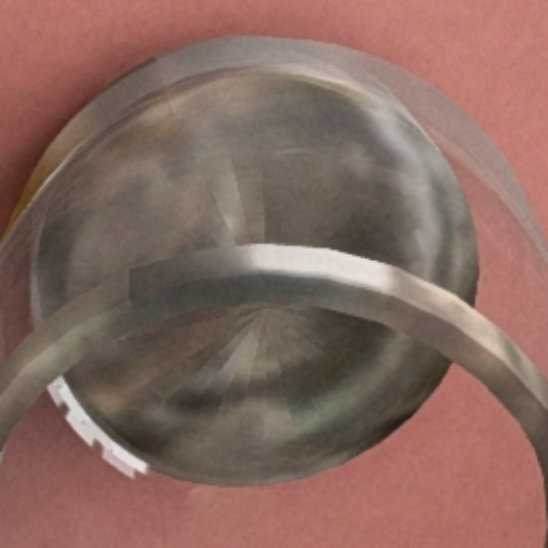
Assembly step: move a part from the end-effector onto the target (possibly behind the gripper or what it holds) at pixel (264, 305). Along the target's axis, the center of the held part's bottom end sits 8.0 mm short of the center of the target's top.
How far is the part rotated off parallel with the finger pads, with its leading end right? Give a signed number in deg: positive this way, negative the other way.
+1
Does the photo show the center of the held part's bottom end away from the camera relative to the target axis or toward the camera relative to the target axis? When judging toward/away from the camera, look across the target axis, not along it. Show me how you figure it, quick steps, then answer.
Leading end at (273, 284), target at (264, 305)
Gap along the axis ≈ 8.0 mm
Pushed straight on, it lands at (264, 260)
Its miss has a component of 41.7 px toward the camera
Scale that way ≈ 5.99 px/mm
Offset = 41.7 / 5.99 = 7.0 mm
Answer: toward
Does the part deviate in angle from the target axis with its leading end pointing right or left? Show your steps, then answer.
Leading end at (273, 284)
50 mm back along its center line: (269, 491)
If it were straight, that would be at (350, 487)
The difference has a component of 76.9 px left
At about 9.14 px/mm, that's 76.9 / 9.14 = 8.4 mm
Its tail end leans asin(8.4 / 50) = 10° that way, so its leading end points right
Answer: right
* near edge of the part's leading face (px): (193, 58)
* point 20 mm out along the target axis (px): (288, 372)
